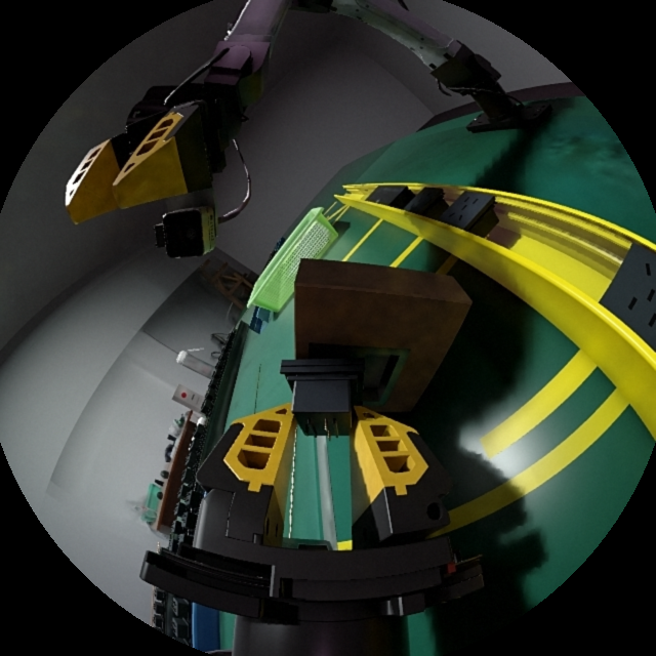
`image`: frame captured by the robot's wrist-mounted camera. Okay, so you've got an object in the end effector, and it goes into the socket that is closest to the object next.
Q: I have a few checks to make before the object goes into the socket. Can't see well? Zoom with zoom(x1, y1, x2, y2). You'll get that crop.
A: zoom(170, 240, 410, 480)
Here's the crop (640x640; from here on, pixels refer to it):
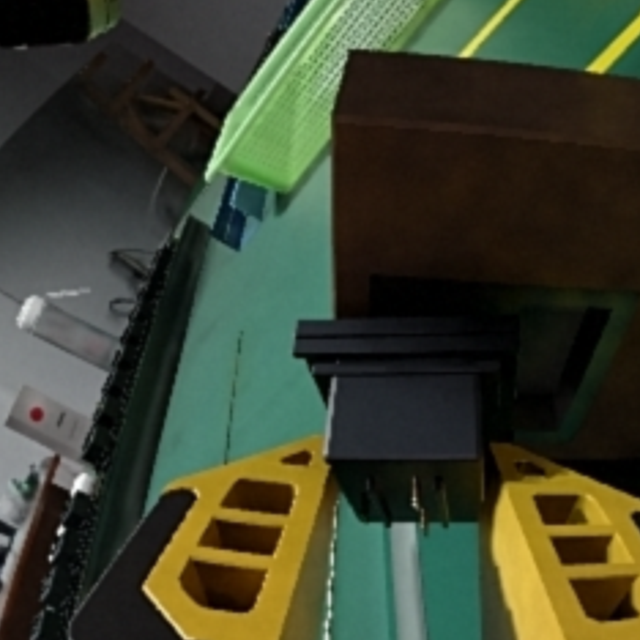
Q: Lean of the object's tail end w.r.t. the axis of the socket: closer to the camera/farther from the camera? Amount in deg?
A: 7 degrees farther
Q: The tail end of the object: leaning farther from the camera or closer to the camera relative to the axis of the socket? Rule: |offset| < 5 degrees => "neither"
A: Farther
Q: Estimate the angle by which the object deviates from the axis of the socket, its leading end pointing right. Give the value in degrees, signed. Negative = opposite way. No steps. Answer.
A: 1
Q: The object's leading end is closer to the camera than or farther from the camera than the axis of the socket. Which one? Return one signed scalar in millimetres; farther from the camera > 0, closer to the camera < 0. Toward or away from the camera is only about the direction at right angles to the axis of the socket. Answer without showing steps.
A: -5
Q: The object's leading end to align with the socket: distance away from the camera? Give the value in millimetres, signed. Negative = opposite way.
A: 5
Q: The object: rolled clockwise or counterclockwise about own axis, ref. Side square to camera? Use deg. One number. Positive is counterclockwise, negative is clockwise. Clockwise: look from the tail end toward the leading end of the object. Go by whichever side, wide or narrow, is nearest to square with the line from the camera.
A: 7
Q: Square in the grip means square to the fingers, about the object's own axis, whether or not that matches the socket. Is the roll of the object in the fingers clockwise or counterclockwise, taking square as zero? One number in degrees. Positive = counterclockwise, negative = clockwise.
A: 10
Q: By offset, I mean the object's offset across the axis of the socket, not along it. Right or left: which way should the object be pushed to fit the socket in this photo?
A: It should be pushed to the right.
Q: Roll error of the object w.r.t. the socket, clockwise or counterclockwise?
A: Counterclockwise
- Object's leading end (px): [416, 376]
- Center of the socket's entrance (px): [488, 373]
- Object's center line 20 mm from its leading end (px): [413, 460]
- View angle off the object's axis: 60 degrees
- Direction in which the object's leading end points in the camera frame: [0.03, -0.73, 0.68]
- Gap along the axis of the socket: 4 mm
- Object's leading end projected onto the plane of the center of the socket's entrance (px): [416, 362]
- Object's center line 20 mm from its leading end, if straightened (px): [414, 454]
